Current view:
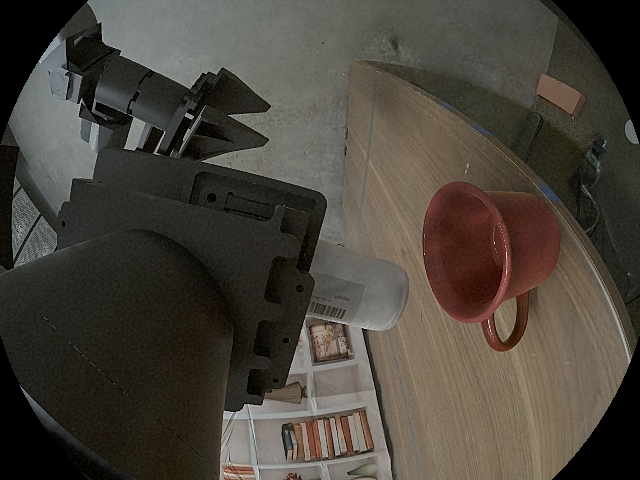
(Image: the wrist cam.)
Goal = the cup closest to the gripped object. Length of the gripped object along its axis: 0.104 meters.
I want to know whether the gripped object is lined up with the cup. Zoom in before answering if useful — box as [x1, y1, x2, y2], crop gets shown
[260, 120, 570, 430]
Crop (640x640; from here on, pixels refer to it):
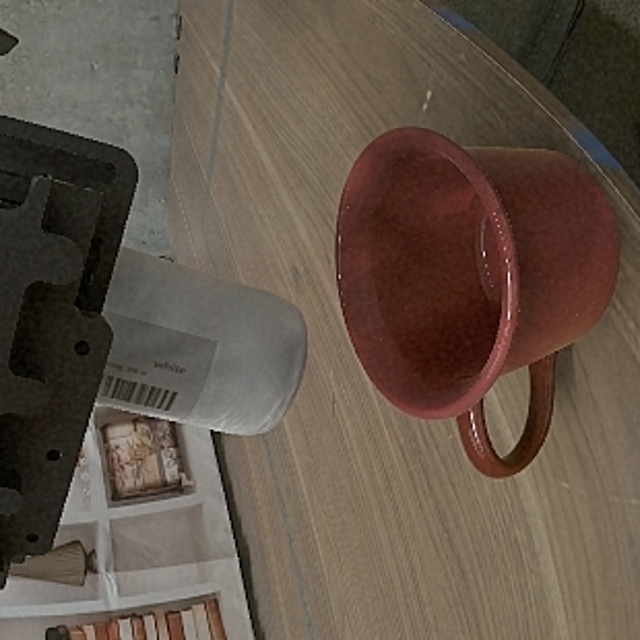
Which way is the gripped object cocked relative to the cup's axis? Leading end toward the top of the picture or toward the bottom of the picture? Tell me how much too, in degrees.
23° down
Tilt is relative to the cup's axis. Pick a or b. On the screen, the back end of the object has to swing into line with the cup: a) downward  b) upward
a
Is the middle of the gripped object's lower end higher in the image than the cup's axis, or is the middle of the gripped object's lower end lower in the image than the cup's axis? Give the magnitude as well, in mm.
22.8 mm lower
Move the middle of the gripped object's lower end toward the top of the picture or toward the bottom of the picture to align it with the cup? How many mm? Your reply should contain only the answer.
22.8 mm up
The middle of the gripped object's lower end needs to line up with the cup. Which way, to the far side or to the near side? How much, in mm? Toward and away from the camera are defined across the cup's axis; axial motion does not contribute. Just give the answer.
28.1 mm to the near side
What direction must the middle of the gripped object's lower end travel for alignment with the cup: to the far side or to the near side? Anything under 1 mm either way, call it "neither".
near side
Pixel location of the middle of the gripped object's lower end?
x=282, y=370
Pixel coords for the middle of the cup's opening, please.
x=402, y=276
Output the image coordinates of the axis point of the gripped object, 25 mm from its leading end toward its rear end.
x=215, y=353
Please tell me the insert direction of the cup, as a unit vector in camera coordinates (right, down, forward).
[0.99, -0.11, 0.07]
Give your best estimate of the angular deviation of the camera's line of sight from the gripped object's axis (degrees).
68
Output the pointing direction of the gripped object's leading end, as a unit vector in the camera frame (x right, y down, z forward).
[0.96, 0.28, 0.00]
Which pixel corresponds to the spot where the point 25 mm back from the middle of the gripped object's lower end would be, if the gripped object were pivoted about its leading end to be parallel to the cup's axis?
x=212, y=382
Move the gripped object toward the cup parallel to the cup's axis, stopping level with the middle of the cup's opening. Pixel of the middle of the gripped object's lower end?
x=370, y=351
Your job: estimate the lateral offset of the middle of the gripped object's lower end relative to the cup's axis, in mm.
36.2
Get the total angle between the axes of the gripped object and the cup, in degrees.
23
